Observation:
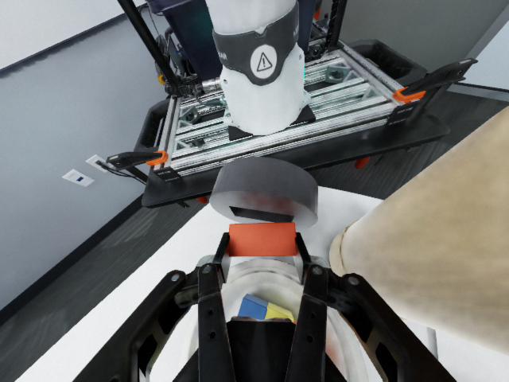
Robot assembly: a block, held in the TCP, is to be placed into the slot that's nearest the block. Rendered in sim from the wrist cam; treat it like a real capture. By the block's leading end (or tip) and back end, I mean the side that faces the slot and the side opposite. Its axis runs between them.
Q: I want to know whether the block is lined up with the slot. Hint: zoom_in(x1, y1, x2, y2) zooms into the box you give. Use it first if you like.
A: zoom_in(210, 180, 350, 320)
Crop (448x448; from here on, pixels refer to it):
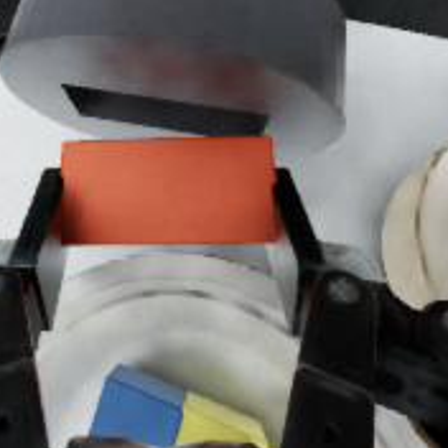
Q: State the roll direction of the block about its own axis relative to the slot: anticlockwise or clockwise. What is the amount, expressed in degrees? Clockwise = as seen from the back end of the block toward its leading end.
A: 1 degree clockwise
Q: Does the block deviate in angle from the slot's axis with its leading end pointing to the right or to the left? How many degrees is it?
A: 12 degrees left
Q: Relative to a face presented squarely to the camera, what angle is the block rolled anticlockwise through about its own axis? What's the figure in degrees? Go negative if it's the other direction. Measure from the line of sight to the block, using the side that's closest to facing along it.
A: 1
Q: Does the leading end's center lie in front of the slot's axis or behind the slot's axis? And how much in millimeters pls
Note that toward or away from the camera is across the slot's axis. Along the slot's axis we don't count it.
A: Can't tell exactly from this view: probably between 6 mm in front and 6 mm behind. I'd look again from closer, or from another side.
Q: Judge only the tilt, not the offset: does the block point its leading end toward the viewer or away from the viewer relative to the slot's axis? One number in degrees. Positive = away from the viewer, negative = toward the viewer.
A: -8
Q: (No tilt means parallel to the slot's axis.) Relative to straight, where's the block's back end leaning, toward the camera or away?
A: It's leaning away from the camera.
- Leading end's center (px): (166, 142)
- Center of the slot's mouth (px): (163, 115)
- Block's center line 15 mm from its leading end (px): (168, 194)
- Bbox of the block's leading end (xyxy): [61, 134, 272, 149]
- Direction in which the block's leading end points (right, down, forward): [-0.02, -0.94, 0.33]
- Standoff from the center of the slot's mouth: 9 mm
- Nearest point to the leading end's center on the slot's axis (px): (158, 143)
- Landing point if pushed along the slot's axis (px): (171, 114)
